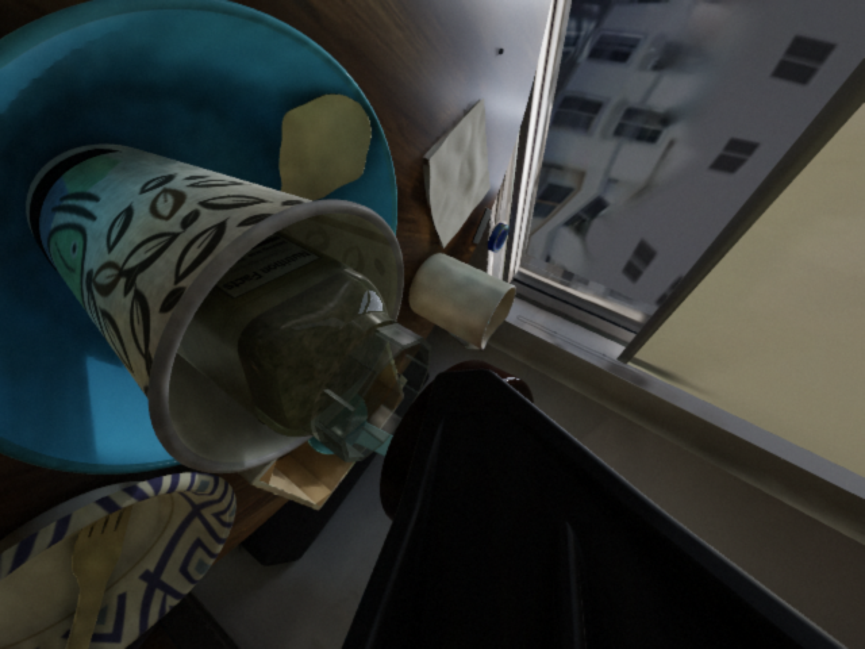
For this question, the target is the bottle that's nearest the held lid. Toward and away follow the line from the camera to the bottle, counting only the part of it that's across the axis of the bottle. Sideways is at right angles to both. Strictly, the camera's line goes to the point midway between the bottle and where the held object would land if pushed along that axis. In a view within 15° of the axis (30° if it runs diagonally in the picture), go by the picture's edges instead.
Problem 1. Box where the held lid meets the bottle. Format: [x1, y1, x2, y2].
[210, 260, 520, 570]
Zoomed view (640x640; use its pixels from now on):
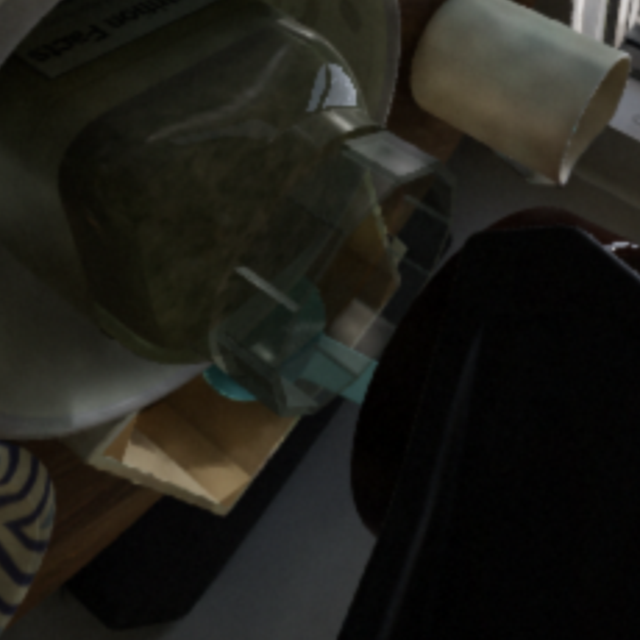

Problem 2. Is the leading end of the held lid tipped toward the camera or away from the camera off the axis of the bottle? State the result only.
Away

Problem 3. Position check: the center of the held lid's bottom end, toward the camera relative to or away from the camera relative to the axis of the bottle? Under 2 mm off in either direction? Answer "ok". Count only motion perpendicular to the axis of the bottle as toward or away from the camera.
ok

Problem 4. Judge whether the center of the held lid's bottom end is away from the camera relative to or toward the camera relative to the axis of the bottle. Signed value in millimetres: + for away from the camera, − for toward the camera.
-0.4

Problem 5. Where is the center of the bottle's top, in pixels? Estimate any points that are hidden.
[376, 290]

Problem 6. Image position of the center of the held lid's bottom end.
[492, 373]

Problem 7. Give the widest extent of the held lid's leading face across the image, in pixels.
376

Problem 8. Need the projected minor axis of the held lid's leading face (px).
182

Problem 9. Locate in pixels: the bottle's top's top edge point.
[455, 172]

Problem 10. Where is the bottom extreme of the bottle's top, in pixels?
[289, 420]

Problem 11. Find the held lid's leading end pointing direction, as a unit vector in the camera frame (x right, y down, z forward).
[-0.71, -0.29, 0.64]

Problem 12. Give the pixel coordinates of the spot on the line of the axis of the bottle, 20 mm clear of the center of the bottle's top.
[501, 374]

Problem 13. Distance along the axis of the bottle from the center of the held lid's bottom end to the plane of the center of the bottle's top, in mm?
19.1 mm

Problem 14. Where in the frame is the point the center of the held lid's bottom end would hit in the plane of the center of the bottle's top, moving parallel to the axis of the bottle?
[373, 293]

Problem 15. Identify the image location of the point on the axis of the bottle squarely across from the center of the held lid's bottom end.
[495, 370]
